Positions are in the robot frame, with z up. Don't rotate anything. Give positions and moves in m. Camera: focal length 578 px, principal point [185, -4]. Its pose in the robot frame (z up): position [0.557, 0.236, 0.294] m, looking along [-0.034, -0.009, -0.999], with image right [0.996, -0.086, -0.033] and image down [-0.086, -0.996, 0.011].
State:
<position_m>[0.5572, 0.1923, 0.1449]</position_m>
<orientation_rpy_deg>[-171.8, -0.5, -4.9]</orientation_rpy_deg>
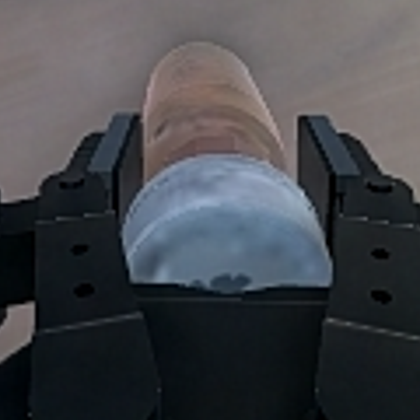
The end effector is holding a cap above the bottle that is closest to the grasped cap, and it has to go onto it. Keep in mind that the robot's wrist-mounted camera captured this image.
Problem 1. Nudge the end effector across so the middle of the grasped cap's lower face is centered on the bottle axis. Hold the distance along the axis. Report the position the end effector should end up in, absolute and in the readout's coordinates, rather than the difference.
[0.5569, 0.1891, 0.1449]
